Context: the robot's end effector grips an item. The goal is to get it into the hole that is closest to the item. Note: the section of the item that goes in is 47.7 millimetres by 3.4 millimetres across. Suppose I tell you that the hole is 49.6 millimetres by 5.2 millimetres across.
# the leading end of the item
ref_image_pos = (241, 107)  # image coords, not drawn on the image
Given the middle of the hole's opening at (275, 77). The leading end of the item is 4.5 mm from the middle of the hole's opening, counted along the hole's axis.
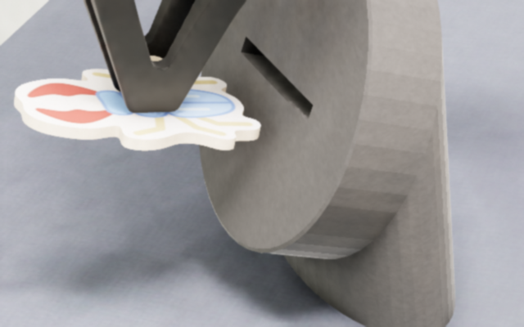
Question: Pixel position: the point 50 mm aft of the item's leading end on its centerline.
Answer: (76, 108)
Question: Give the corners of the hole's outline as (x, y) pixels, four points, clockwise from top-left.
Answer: (245, 36), (313, 105), (307, 122), (240, 52)
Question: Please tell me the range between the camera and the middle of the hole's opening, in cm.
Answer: 44.8 cm
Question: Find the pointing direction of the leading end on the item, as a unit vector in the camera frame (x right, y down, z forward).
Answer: [0.91, -0.02, 0.41]
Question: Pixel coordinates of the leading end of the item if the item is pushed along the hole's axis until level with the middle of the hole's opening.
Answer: (254, 109)
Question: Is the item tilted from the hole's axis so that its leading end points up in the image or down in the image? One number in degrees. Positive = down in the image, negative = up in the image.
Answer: -8
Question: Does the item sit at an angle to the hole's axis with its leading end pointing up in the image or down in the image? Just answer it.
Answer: Up
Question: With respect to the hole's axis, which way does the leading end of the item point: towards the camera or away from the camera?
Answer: Towards
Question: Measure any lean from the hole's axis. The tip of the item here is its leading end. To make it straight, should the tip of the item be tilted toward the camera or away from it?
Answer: The tip should be tilted 3° away from the camera.
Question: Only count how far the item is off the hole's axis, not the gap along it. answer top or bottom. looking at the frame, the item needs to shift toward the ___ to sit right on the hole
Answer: top
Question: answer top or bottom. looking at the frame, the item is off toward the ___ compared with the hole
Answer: bottom
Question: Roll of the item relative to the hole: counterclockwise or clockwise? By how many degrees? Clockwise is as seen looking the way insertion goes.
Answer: Clockwise, 1°
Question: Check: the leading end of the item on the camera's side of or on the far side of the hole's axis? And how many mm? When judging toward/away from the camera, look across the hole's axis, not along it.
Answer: Far side, 9.5 mm
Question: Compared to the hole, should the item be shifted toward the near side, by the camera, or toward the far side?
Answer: Toward the near side, 9.5 mm.
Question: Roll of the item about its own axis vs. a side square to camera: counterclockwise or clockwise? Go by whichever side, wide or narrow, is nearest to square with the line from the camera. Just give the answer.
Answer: Clockwise
